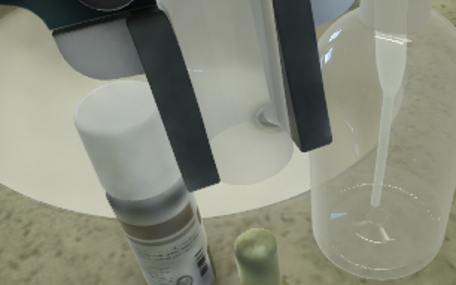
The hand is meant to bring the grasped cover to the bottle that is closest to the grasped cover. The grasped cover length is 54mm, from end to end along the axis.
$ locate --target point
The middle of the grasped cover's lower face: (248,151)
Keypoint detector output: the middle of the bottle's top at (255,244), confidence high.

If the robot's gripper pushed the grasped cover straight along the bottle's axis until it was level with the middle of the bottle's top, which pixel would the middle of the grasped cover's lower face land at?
(262,235)

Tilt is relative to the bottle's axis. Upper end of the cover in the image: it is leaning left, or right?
left

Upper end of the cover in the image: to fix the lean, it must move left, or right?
right

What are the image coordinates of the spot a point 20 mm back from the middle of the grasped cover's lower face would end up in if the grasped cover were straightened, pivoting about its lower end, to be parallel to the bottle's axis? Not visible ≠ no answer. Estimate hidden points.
(236,81)

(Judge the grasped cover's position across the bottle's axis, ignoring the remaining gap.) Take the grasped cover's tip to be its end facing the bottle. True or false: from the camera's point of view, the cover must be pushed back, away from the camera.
False

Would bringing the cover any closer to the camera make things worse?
No

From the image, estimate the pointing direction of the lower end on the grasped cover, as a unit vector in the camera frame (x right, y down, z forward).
[0.08, 0.69, 0.72]

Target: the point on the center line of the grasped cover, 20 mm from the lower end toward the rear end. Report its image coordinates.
(232,81)
